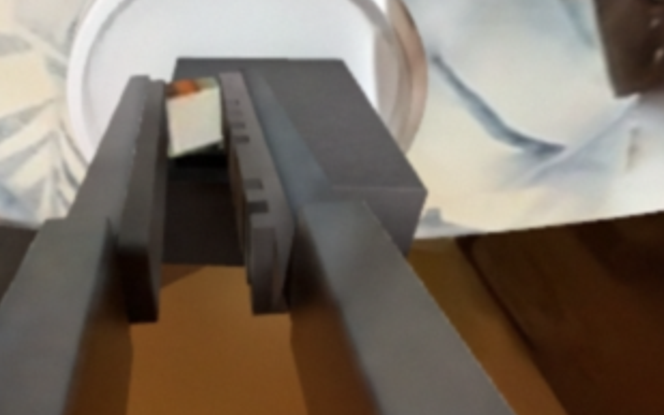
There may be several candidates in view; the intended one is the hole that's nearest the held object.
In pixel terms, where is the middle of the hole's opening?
(203, 160)
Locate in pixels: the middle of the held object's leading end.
(195, 147)
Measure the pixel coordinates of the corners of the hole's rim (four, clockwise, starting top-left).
(175, 153), (233, 155), (234, 168), (172, 166)
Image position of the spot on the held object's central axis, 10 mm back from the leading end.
(195, 103)
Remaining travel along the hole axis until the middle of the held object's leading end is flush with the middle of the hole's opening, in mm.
3.7 mm
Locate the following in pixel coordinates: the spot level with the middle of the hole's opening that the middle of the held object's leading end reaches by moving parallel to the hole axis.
(195, 162)
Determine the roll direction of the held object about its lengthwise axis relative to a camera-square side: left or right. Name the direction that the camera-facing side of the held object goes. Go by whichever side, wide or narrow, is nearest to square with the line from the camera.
right
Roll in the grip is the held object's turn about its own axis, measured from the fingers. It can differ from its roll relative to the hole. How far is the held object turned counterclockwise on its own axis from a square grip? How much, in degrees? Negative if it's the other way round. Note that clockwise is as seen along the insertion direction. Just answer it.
15
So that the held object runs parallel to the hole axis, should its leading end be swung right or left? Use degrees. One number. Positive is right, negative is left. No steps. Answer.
0
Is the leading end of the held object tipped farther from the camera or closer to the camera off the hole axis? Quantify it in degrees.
0°
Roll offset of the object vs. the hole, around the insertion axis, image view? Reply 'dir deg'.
ccw 20
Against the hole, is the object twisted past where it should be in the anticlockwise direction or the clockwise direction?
anticlockwise
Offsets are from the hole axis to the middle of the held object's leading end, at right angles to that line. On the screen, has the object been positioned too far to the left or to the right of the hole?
It has been positioned too far to the left.
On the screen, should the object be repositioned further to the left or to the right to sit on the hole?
It should be repositioned further to the right.
